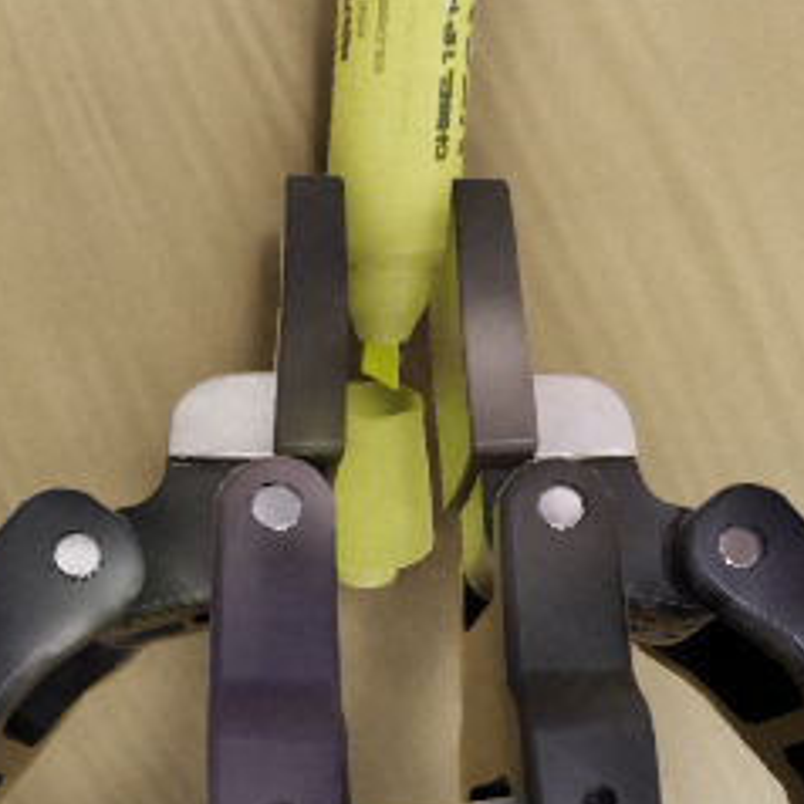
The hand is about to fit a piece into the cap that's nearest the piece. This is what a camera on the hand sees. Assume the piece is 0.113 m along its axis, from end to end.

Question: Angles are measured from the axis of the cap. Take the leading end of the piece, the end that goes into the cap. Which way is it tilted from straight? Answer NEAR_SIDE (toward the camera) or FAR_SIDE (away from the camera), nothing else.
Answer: FAR_SIDE
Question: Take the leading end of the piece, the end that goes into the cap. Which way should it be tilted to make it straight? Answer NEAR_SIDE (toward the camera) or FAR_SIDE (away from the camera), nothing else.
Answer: NEAR_SIDE
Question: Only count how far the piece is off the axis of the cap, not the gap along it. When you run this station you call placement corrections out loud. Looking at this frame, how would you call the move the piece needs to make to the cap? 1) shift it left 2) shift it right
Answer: 1
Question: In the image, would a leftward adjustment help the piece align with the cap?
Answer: Yes
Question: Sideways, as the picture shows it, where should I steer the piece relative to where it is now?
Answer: Further left
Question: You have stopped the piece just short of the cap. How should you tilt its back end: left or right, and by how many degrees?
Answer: Left, 3°
